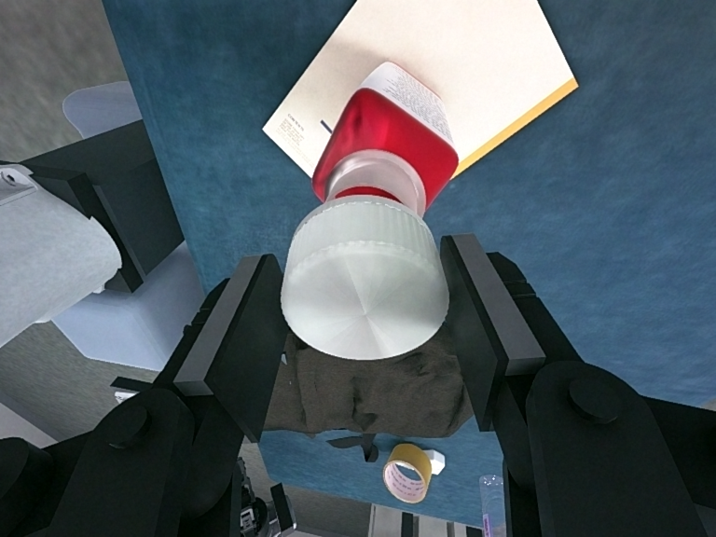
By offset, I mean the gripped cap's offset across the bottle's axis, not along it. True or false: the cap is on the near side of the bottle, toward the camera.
True
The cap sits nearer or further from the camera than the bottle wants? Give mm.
Nearer, 4.5 mm.
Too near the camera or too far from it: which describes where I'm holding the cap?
Too near the camera.
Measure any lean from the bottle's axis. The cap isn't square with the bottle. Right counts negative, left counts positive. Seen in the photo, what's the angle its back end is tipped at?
-10°
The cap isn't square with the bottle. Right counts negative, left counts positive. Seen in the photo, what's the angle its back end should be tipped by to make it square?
10°
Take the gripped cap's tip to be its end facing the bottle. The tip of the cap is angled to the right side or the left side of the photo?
It is angled to the left side.
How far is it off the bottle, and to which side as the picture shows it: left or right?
1.2 mm to the right
